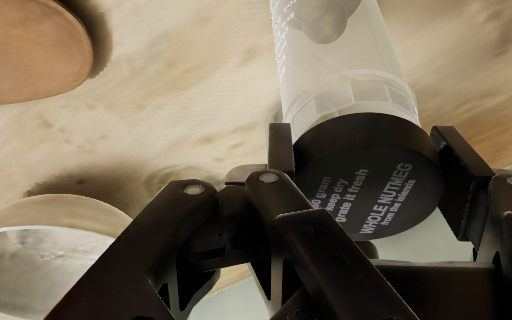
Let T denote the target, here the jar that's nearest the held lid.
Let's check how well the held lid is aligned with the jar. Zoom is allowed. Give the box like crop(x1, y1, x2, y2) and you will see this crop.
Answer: crop(250, 60, 490, 300)
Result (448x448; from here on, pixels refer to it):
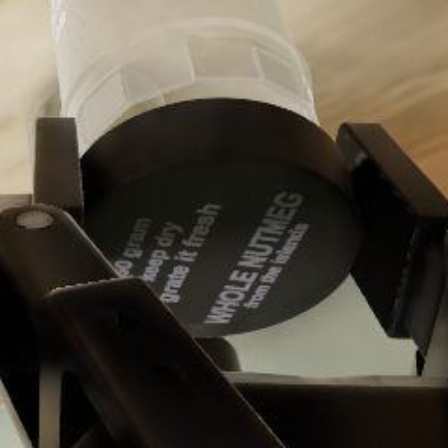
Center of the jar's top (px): [197, 167]
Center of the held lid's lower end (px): [204, 200]
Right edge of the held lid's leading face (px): [350, 173]
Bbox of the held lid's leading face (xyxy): [65, 96, 348, 283]
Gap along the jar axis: 2.9 mm
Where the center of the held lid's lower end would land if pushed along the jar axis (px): [200, 188]
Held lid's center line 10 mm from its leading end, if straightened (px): [216, 244]
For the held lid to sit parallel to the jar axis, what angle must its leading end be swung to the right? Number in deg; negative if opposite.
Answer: -6
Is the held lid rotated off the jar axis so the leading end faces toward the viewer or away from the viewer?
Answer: Away
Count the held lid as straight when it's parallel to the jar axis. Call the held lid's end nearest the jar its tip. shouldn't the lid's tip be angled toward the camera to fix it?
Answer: yes
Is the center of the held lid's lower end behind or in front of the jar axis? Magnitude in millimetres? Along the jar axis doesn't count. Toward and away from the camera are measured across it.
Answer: 6.2 mm behind
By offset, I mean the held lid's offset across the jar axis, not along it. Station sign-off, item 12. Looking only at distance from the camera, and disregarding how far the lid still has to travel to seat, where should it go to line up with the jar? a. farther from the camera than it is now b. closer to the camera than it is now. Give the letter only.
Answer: b
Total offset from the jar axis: 6.2 mm
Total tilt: 7°
